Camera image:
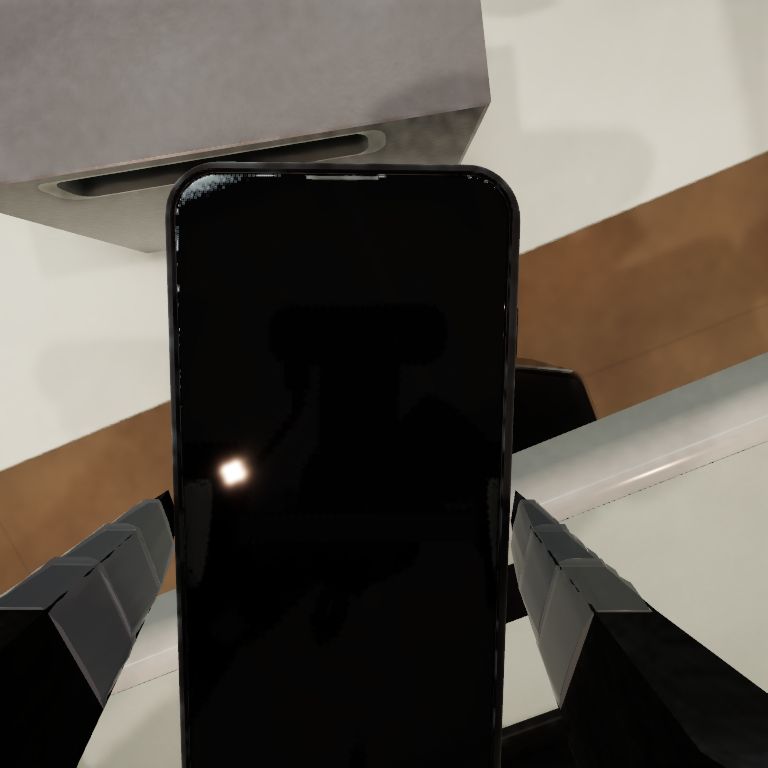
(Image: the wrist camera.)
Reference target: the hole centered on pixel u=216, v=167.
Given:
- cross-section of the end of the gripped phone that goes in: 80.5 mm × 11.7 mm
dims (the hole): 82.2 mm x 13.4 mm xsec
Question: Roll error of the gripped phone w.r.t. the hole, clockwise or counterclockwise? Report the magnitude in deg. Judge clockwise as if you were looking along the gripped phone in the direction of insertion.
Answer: 0°
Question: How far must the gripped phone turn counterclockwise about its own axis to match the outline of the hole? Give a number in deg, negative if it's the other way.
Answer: 0
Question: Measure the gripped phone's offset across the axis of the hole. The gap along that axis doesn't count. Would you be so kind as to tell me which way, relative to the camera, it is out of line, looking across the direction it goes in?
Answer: Toward the camera
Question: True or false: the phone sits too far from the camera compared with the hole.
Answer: False
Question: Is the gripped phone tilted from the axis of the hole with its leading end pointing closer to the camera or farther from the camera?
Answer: farther
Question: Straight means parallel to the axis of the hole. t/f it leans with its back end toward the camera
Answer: true
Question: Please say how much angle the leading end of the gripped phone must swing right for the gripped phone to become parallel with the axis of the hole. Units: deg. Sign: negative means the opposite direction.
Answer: -10
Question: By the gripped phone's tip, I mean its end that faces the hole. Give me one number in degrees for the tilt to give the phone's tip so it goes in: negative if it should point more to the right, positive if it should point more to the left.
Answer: +10°
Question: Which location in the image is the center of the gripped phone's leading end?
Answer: (344, 167)
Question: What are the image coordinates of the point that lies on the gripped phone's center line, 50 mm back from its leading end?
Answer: (343, 384)
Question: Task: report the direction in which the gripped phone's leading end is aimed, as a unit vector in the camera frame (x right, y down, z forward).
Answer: [0.01, -1.00, -0.08]
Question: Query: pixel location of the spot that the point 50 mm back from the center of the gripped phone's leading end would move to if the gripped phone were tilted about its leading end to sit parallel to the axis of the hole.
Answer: (377, 380)
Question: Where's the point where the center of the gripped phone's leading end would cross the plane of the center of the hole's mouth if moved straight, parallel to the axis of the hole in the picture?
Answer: (336, 117)
